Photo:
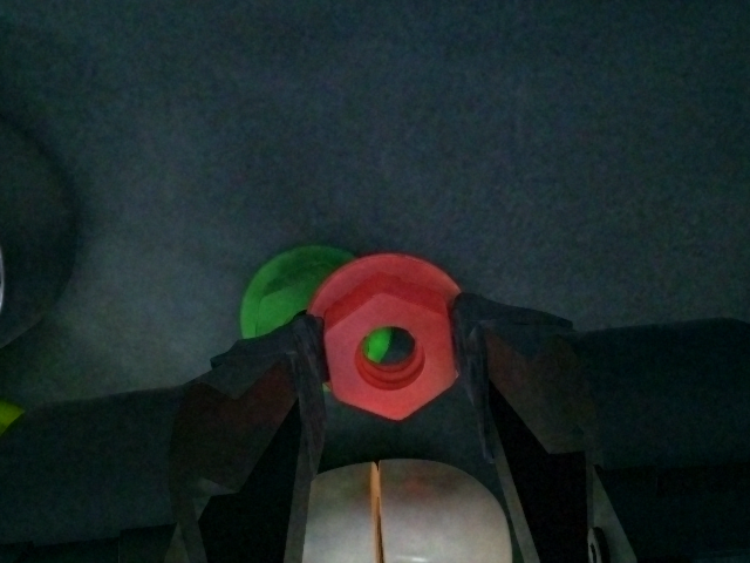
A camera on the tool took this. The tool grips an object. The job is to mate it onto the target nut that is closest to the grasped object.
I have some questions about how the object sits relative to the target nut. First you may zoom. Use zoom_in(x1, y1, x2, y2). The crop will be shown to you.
zoom_in(150, 153, 560, 563)
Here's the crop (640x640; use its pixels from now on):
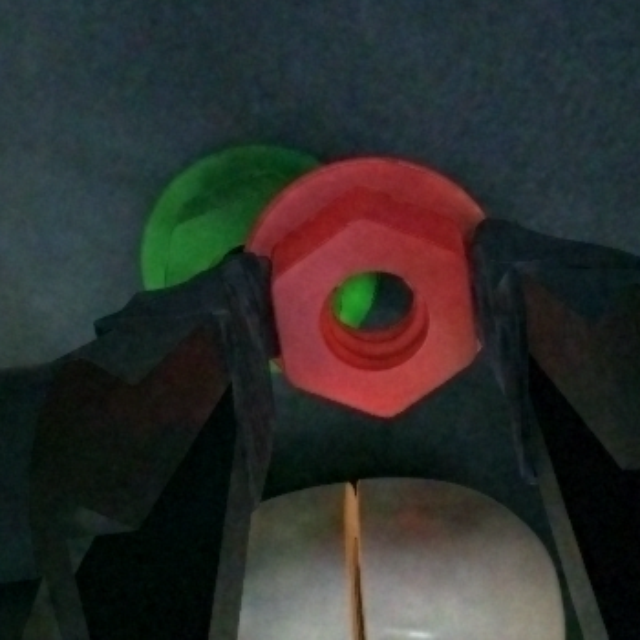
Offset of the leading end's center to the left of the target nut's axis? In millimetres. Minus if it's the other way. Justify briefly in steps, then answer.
Leading end at [371, 280], target nut at [253, 288]
Gap along the axis ≈ 1.5 mm
Pushed straight on, it lands at [371, 276]
Its miss has a component of 116.0 px right
Scale that way ≈ 7.53 px/mm
Offset = 116.0 / 7.53 = 15.4 mm
Answer: -15.4
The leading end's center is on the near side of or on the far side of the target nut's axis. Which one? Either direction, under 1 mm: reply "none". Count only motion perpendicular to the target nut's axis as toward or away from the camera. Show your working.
Leading end at [371, 280], target nut at [253, 288]
Gap along the axis ≈ 1.5 mm
Pushed straight on, it lands at [371, 276]
Its miss has a component of 25.7 px to the near side
Scale that way ≈ 7.14 px/mm
Offset = 25.7 / 7.14 = 3.6 mm
Answer: Near side
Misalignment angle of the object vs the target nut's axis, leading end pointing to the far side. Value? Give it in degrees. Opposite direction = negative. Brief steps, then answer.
If it were straight, the object would be seen about 19° from end-on
It's seen about 23° from end-on
Its back end leans 23 - 19 = 4° to the far side, so its leading end points to the near side
Answer: -4
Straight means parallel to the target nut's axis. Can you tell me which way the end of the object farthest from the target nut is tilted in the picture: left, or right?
Right
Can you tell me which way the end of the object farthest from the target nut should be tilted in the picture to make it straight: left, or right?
Left
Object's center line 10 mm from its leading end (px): [374, 311]
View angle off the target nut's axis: 20°
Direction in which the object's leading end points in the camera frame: [-0.01, -0.32, 0.95]
